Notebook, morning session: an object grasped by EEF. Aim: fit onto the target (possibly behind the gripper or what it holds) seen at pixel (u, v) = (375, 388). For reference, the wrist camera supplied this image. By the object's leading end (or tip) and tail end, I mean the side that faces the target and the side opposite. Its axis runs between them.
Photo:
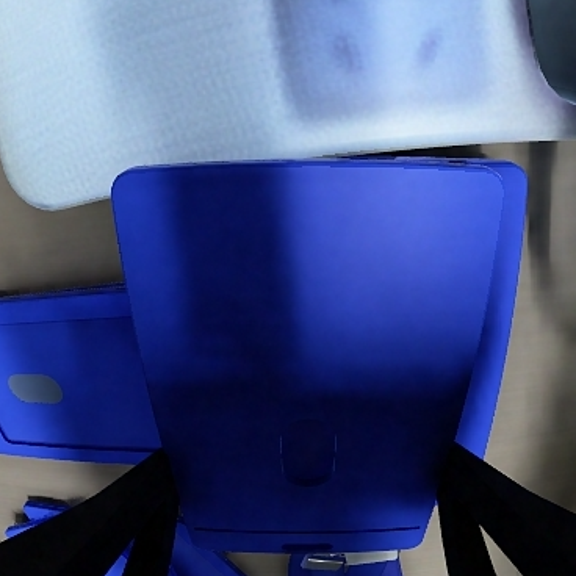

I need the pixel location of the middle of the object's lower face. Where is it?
(308, 410)
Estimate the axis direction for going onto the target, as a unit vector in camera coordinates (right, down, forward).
[0.03, -0.48, 0.88]
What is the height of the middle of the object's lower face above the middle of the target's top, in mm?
13 mm
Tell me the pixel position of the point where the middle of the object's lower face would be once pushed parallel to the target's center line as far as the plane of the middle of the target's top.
(308, 376)
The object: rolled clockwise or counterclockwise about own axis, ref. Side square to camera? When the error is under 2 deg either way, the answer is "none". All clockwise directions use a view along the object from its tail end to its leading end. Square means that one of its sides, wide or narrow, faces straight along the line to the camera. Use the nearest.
none
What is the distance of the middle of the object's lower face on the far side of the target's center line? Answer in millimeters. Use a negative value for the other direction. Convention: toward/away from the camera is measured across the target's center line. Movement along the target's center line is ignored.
-6
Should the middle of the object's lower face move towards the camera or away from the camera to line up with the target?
away
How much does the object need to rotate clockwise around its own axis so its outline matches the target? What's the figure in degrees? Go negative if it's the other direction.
-5
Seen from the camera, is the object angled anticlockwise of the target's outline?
No
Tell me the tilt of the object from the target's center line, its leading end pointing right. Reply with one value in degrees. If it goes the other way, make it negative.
-1
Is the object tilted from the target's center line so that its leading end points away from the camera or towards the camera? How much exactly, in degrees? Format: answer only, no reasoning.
away, 1 deg
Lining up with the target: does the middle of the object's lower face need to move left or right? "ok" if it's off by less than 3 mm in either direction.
right
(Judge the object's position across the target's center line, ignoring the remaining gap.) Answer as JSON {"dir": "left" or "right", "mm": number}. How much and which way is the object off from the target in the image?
{"dir": "left", "mm": 16}
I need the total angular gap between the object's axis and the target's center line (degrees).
1 deg
